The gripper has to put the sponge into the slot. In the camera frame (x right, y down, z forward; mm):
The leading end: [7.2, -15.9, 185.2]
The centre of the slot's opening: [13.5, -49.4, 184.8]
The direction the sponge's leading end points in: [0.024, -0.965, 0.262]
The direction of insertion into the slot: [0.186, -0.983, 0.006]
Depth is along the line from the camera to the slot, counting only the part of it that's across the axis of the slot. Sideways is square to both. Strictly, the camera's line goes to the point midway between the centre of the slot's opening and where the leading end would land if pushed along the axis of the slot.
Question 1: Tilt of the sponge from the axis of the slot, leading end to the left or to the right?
left
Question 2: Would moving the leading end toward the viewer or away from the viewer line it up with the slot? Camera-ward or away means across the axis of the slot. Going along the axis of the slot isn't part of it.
toward
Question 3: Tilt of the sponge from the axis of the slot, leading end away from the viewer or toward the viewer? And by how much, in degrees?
away, 15 degrees
